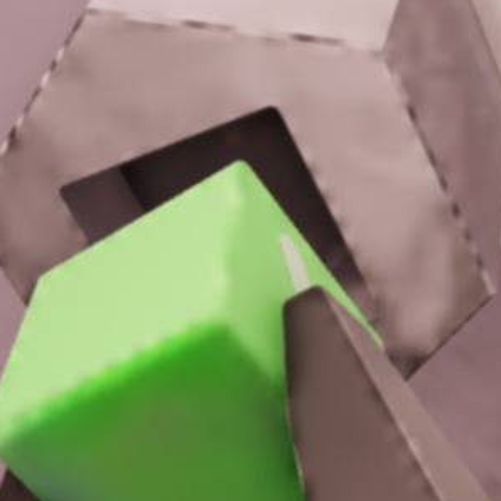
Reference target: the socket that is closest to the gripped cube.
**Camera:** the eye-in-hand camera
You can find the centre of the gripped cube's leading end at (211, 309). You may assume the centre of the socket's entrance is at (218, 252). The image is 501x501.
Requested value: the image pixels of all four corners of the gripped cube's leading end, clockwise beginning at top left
(36, 275), (243, 154), (386, 343), (184, 441)
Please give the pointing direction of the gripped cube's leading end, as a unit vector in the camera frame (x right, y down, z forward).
[0.12, -0.58, 0.80]
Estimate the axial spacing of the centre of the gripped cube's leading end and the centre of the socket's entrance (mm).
16.6 mm
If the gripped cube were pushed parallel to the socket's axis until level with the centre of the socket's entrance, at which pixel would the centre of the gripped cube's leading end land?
(243, 232)
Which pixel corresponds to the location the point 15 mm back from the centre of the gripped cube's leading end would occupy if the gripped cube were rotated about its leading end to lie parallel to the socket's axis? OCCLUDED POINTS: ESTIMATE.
(176, 393)
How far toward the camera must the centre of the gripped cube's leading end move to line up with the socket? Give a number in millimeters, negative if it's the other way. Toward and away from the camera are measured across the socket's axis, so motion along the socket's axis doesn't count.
-4.0
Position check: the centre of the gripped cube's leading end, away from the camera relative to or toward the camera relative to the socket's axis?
toward
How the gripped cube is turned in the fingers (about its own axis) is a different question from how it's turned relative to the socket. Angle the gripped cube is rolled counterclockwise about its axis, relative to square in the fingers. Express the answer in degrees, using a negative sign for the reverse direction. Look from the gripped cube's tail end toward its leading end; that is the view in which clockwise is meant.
1
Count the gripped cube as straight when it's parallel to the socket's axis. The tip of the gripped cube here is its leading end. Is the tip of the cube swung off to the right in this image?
No.
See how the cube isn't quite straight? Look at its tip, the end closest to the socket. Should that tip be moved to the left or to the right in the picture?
Right
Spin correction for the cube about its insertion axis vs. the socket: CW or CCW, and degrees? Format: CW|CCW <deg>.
CW 8
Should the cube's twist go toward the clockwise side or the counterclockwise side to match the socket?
clockwise
